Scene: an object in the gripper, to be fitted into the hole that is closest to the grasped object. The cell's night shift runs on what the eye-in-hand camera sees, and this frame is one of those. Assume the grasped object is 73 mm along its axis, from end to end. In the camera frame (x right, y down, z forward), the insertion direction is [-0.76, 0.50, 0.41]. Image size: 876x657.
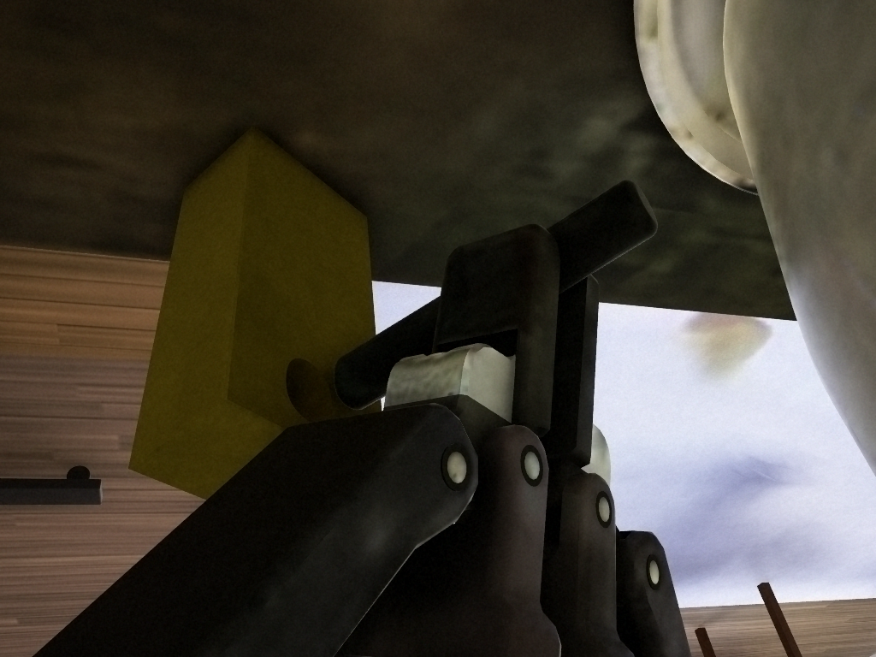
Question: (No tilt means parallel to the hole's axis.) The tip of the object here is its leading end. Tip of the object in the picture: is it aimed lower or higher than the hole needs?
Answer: higher

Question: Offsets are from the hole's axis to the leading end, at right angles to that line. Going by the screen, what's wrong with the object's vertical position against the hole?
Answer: It's low

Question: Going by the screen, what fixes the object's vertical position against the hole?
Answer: Bring it higher

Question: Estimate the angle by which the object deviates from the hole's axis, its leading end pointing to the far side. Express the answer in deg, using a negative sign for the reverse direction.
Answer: +2

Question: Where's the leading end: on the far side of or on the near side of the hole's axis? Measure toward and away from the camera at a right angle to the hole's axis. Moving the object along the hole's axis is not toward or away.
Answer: far side

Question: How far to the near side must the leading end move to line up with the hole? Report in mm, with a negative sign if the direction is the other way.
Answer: +6.5

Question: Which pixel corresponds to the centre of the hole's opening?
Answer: [309, 391]

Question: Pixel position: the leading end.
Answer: [346, 386]

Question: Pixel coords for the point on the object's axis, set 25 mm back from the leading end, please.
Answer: [435, 332]

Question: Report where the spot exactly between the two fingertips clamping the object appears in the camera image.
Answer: [517, 265]

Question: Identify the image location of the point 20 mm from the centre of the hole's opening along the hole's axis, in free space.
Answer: [379, 343]

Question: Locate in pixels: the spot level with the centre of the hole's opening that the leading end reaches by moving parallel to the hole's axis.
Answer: [333, 394]

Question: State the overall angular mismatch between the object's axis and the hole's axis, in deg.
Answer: 3
